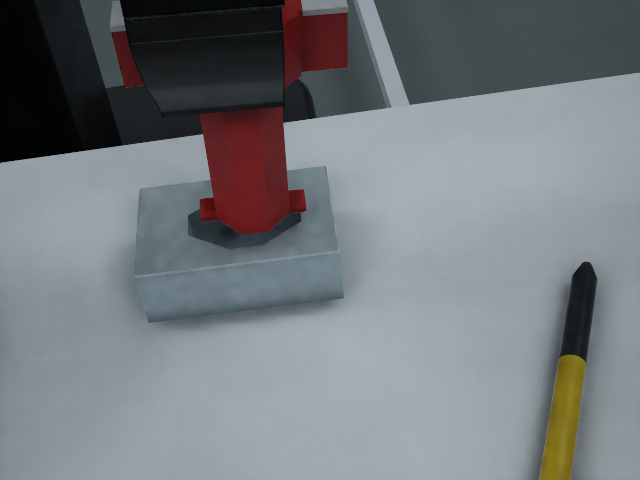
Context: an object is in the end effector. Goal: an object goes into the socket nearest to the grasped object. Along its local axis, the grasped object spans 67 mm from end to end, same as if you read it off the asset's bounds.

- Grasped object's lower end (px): (253, 210)
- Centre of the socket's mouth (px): (244, 218)
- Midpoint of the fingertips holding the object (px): (219, 52)
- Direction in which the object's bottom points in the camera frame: [0.02, 0.66, 0.75]
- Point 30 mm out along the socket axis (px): (228, 135)
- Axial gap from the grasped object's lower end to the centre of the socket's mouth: 0.4 cm
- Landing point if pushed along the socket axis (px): (255, 221)
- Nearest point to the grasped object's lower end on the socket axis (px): (242, 207)
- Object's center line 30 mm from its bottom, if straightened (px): (238, 125)
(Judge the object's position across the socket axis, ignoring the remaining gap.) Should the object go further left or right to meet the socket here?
left
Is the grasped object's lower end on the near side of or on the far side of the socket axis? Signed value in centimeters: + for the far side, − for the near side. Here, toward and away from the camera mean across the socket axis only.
-0.2
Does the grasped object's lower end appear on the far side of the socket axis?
No
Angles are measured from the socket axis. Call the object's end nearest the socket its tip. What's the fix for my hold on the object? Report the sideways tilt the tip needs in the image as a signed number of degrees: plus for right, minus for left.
2°
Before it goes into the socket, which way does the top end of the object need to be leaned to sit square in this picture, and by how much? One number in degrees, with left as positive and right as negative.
2°
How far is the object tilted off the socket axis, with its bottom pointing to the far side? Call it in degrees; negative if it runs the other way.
4
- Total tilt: 4°
